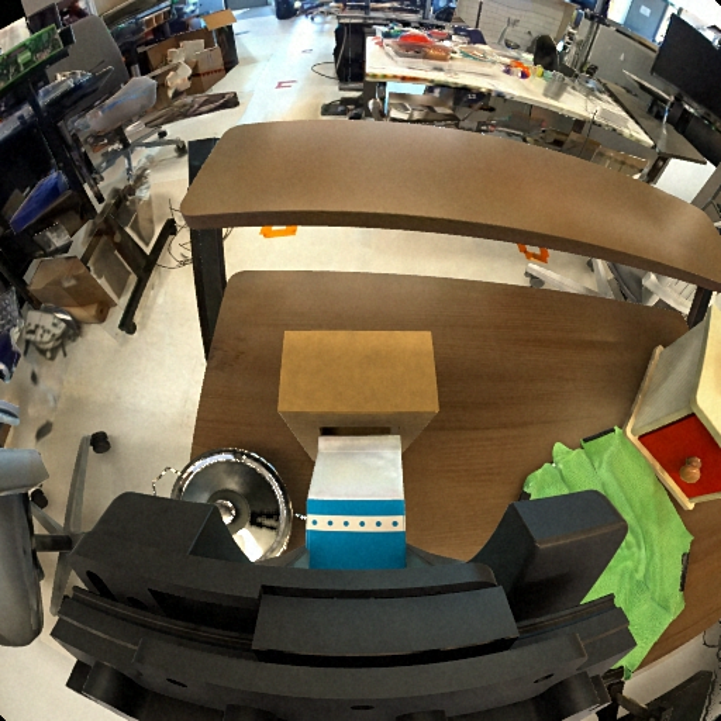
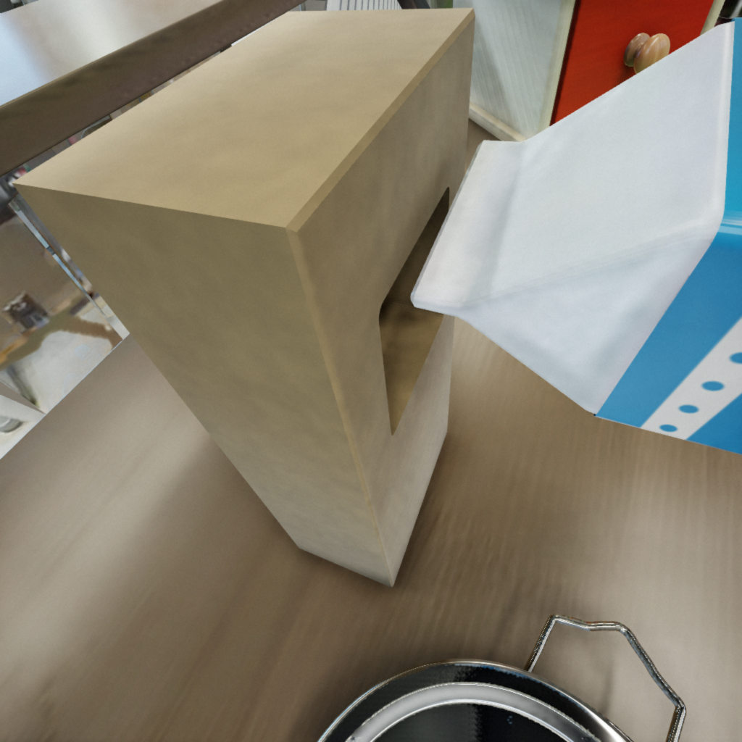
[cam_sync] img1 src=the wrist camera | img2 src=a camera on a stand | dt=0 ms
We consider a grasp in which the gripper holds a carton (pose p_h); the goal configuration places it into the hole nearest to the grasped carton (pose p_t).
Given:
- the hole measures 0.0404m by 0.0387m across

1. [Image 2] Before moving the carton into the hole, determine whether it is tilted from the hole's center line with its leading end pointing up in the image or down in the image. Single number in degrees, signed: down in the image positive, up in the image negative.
0
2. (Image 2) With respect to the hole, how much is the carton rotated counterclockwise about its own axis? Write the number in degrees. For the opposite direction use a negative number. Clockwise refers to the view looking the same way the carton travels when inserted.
8
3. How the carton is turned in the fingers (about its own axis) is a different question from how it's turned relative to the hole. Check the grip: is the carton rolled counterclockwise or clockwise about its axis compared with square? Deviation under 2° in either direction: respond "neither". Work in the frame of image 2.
counterclockwise
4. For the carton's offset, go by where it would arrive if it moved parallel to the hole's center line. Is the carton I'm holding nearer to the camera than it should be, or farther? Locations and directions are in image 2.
It's nearer than it should be.
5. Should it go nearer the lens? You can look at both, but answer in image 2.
No
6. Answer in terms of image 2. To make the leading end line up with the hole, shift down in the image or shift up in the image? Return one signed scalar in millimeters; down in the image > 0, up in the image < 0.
19.0
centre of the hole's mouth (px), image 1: (358,435)
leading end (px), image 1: (358,435)
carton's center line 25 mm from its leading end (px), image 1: (359,489)
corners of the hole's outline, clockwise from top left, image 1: (317,426), (400,426), (391,442), (323,442)
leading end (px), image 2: (447,214)
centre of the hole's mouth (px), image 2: (419,316)
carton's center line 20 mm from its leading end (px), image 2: (576,233)
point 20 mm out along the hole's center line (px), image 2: (515,336)
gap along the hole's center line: 5.2 mm
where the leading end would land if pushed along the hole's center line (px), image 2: (417,210)
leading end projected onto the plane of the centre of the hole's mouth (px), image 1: (358,424)
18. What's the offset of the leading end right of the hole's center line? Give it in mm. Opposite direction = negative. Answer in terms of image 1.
0.5
